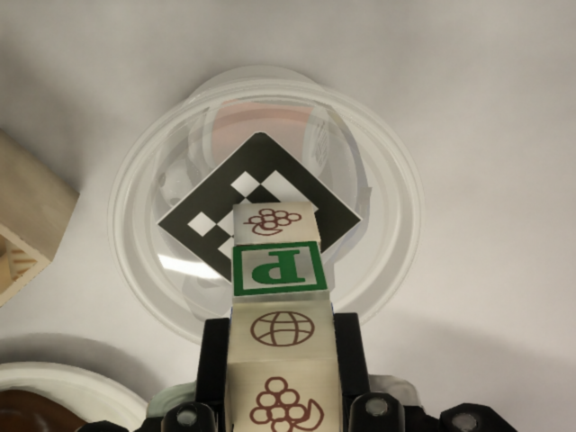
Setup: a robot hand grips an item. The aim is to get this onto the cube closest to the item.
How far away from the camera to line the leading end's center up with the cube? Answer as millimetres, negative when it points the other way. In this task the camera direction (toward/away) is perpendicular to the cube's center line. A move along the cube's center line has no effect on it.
0.0

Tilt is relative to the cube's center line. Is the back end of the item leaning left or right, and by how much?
Left, 3°

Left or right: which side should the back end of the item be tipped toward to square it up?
Right

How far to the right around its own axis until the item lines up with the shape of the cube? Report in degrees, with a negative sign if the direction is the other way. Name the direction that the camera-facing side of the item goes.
0

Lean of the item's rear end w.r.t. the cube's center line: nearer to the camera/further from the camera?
nearer

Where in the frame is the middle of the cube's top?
(282, 332)

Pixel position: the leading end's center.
(283, 342)

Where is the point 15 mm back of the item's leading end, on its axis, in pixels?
(284, 373)

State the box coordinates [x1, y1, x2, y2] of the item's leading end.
[231, 298, 332, 384]

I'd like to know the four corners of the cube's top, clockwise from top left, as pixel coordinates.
(231, 296), (330, 289), (330, 365), (237, 373)

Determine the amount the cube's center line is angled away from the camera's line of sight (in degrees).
39°

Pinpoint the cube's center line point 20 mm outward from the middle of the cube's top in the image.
(288, 376)

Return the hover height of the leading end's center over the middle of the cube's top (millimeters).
5.0 mm

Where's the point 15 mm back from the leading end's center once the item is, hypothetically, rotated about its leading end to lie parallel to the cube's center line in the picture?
(287, 376)

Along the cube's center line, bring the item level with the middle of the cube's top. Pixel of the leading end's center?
(282, 332)
